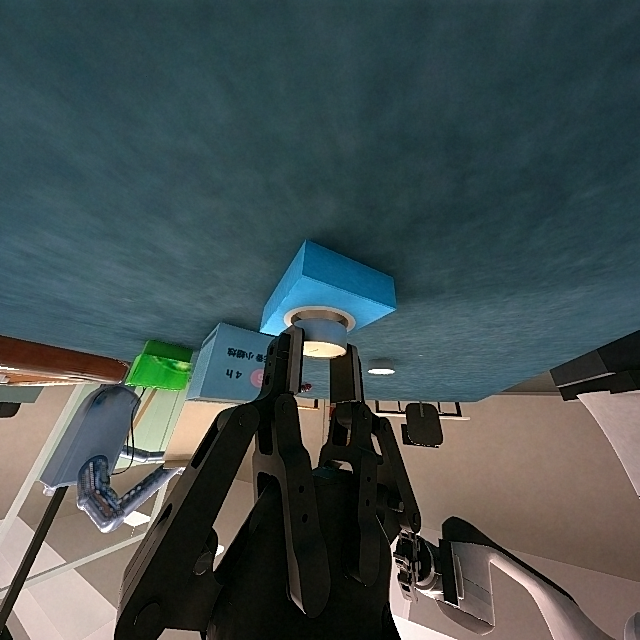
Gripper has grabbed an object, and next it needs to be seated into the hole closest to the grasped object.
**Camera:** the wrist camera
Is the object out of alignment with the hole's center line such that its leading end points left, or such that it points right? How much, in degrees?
0°
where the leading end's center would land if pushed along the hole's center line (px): (319, 324)
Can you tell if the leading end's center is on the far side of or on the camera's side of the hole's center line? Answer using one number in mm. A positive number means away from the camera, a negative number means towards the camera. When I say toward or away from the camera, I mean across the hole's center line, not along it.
2
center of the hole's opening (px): (319, 323)
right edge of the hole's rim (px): (348, 325)
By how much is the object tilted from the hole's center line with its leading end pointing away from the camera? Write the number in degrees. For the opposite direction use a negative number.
0
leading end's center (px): (319, 329)
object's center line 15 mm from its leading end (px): (317, 351)
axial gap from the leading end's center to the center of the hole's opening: 4 mm
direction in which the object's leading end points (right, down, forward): [0.06, -0.90, 0.42]
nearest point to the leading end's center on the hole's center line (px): (319, 328)
